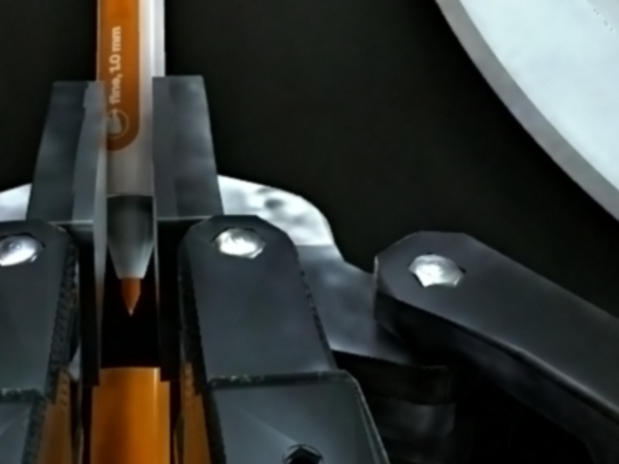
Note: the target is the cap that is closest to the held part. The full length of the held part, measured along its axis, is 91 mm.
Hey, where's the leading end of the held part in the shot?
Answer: (130, 316)
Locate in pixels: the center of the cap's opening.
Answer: (131, 370)
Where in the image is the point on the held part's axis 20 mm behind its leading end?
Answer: (130, 171)
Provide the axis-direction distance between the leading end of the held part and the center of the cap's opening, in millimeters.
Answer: 7 mm
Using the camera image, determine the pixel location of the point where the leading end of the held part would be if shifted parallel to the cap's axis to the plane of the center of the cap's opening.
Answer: (130, 370)
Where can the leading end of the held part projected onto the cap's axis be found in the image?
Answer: (132, 315)
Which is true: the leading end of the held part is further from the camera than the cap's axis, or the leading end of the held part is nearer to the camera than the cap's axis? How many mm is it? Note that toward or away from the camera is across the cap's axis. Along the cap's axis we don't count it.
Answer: Can't tell exactly from this view: somewhere between 2 mm nearer and 10 mm further. I'd look again from closer, or from another side.
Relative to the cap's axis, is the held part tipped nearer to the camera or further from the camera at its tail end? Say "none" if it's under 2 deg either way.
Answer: Nearer
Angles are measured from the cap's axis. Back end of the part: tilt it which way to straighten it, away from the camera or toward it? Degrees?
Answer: Away from the camera, 5.2°
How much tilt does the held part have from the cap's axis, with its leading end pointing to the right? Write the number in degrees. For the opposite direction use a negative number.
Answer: 1.0
